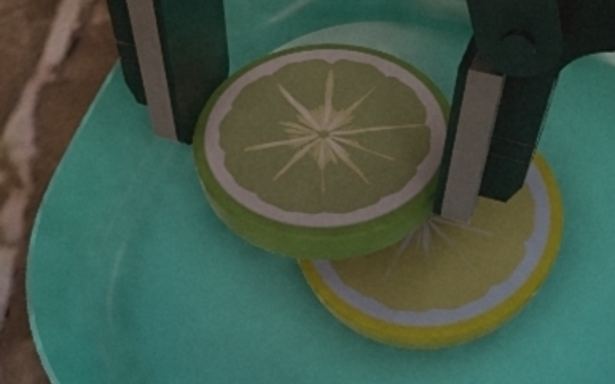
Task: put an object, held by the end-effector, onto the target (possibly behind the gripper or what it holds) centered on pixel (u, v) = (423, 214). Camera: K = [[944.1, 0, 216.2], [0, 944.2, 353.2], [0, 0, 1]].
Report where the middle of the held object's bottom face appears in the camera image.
(323, 163)
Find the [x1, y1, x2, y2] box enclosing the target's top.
[291, 101, 563, 338]
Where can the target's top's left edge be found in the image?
(290, 229)
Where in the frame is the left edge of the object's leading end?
(200, 169)
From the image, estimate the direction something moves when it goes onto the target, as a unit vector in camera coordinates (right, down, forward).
[0.20, 0.35, 0.92]
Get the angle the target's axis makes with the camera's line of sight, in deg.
28.6 deg
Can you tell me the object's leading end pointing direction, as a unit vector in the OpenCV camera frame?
[0.10, 0.52, 0.85]
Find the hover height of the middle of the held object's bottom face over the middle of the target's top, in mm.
5.1 mm
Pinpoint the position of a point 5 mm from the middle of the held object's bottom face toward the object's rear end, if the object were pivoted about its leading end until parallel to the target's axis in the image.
(321, 149)
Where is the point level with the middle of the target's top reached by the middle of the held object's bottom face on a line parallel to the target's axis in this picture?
(325, 176)
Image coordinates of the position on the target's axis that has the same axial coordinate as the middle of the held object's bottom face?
(423, 201)
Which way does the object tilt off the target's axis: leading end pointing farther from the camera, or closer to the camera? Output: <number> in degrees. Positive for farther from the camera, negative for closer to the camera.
-10.4
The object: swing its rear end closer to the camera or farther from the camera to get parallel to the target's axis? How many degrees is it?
Closer, 10.4 deg
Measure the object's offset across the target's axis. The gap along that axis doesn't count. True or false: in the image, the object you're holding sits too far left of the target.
True
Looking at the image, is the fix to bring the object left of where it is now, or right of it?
The fix is to bring it right.
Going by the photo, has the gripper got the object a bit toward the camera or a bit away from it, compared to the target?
A bit away from the camera, 11.0 mm.
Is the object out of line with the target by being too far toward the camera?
No
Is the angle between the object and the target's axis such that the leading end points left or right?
Left
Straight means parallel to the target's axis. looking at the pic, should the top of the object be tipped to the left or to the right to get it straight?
left
